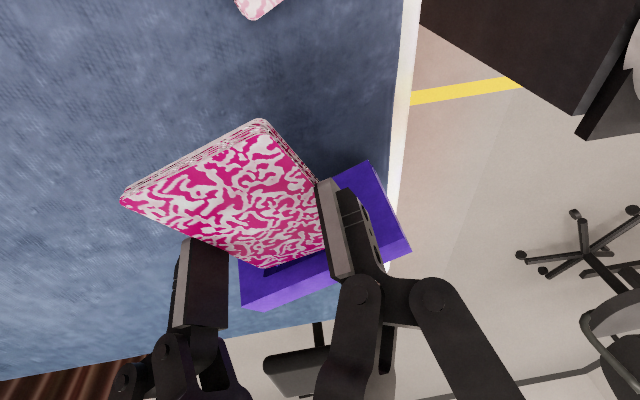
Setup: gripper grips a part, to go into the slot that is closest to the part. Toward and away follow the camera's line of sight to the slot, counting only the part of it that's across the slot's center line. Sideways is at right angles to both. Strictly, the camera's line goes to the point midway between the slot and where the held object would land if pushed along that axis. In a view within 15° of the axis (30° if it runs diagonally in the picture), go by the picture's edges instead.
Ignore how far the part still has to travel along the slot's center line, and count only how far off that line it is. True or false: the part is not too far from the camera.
True
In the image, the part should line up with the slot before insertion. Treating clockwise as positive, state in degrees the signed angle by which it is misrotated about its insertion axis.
+4°
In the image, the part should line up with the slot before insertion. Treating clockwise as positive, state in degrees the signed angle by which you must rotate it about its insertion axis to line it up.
-4°
